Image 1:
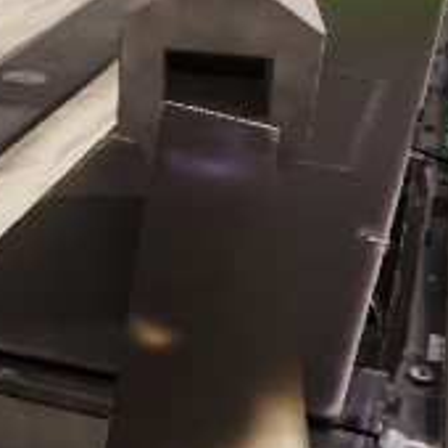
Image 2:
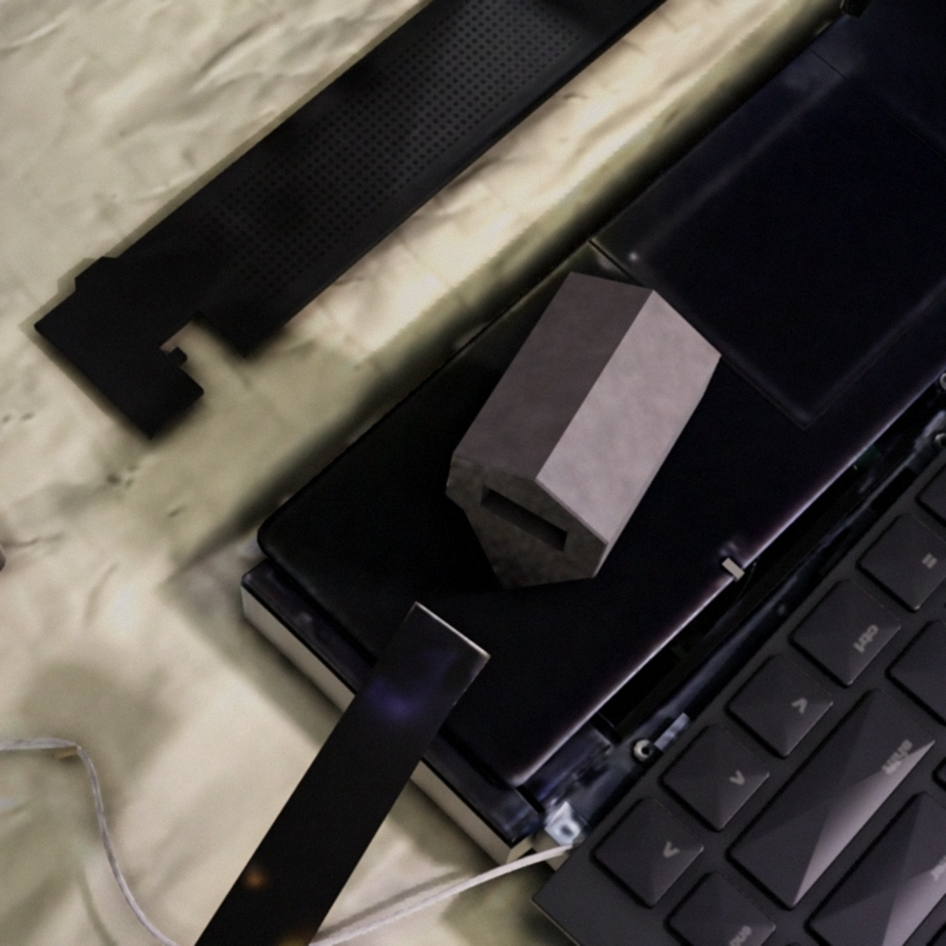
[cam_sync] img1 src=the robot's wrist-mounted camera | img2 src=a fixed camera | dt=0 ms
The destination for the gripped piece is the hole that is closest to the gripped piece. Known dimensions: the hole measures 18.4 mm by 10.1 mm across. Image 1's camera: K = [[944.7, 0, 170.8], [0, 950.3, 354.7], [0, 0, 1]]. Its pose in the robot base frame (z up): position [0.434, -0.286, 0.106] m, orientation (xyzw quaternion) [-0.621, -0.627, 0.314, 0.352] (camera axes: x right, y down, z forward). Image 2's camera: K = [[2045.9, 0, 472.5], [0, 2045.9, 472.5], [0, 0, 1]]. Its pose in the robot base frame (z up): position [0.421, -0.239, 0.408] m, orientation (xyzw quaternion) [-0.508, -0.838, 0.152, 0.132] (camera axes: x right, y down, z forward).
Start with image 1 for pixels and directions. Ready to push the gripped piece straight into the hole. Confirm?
Not yet. Roll the gripped piece 8 degrees counterclockwise, as seen from its rear end. Then guide it straight in.

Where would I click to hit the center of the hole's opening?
(217, 84)

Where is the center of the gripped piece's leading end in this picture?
(216, 141)

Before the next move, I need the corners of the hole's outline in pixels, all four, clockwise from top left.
(163, 48), (276, 57), (269, 119), (159, 110)

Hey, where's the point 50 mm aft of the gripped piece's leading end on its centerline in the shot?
(209, 344)

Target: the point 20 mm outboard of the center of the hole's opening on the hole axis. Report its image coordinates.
(217, 128)

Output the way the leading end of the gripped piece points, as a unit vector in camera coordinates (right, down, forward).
[0.05, -0.57, 0.82]

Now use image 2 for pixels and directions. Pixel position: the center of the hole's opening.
(523, 518)

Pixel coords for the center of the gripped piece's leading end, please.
(451, 632)

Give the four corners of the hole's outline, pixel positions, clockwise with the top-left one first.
(483, 484), (569, 533), (562, 552), (478, 504)

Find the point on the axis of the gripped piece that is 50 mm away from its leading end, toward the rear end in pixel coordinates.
(301, 868)

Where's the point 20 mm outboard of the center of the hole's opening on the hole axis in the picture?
(469, 605)

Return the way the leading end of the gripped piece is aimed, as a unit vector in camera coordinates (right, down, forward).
[0.51, -0.79, 0.34]

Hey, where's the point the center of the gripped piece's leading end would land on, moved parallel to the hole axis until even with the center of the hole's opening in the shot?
(522, 517)

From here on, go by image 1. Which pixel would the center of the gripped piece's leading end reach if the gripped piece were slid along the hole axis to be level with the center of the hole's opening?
(216, 82)
